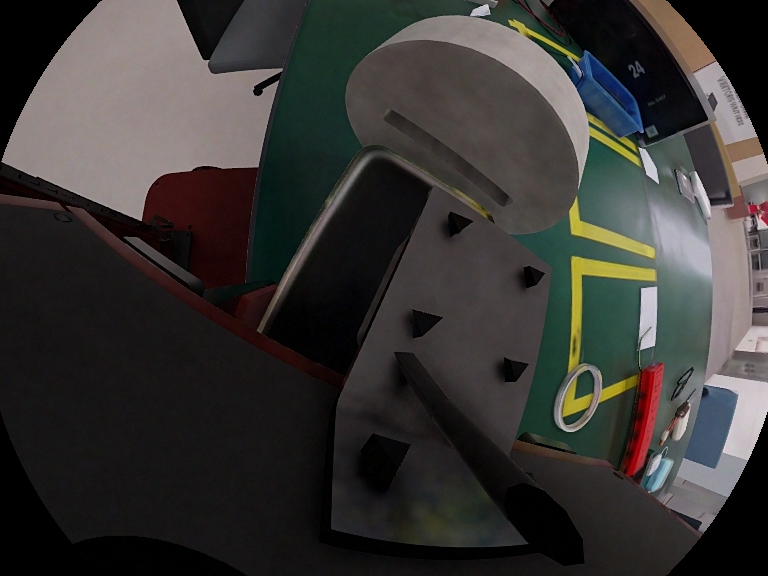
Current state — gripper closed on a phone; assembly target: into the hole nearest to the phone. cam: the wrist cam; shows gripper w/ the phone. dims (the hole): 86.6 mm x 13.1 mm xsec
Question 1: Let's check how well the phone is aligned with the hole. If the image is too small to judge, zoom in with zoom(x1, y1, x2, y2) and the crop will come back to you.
zoom(240, 0, 680, 440)
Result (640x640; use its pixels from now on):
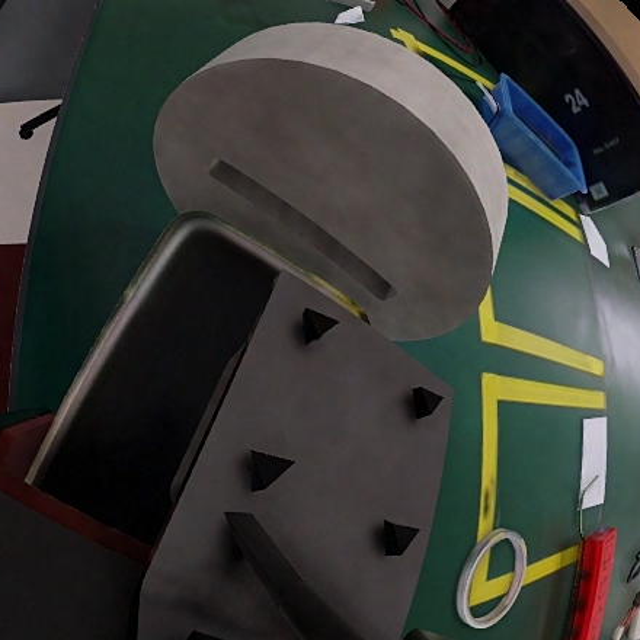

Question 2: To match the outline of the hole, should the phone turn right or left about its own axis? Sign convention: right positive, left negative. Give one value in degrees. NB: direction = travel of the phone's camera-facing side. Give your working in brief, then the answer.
Across its leading end, its midline runs from x=198, y=212 to x=362, y=313
Matched to the hole, that would run from x=198, y=212 to x=362, y=313
So it's rolled about 0°
Final answer: 0

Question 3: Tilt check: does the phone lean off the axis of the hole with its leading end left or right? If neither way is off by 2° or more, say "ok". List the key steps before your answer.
Leading end at x=284, y=262
50 mm back along its center line: x=225, y=379
If it were straight, that would be at x=212, y=372
The difference has a component of 14.0 px right
At about 3.05 px/mm, that's 14.0 / 3.05 = 4.6 mm
Its back end leans asin(4.6 / 50) = 5° that way, so its leading end points left
Final answer: left

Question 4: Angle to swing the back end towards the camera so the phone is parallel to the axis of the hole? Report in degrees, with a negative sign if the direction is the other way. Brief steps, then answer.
If it were straight, the phone would be seen about 59° from end-on
It's seen about 58° from end-on
Its back end leans 59 - 58 = 1° closer to the camera, so its leading end points farther from the camera
Final answer: -1
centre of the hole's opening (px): x=305, y=228
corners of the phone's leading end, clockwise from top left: x=201, y=205, x=369, y=310, x=355, y=316, x=196, y=219
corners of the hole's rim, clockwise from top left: x=214, y=155, x=400, y=293, x=381, y=301, x=207, y=174
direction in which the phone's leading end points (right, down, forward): [0.45, -0.89, 0.13]
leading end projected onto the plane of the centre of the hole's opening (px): x=304, y=232
